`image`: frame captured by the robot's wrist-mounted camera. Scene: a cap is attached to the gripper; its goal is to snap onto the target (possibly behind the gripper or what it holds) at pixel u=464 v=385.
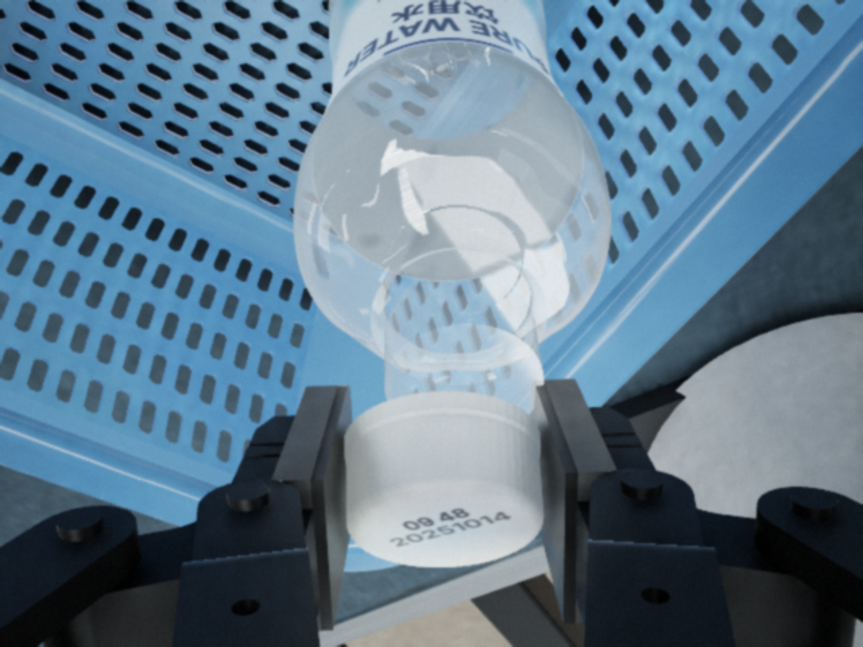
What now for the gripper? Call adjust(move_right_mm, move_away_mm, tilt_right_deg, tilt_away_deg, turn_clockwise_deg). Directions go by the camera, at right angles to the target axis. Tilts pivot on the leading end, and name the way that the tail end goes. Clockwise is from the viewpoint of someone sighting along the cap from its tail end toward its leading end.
adjust(4.0, -6.4, 1, -15, 0)
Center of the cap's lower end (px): (441, 442)
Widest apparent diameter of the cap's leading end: 197 px
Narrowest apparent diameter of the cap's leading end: 97 px
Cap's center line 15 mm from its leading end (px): (445, 532)
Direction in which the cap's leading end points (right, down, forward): [-0.03, -0.81, 0.59]
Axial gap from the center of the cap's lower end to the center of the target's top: 6 mm
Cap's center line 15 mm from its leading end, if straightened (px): (445, 518)
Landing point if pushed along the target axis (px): (440, 416)
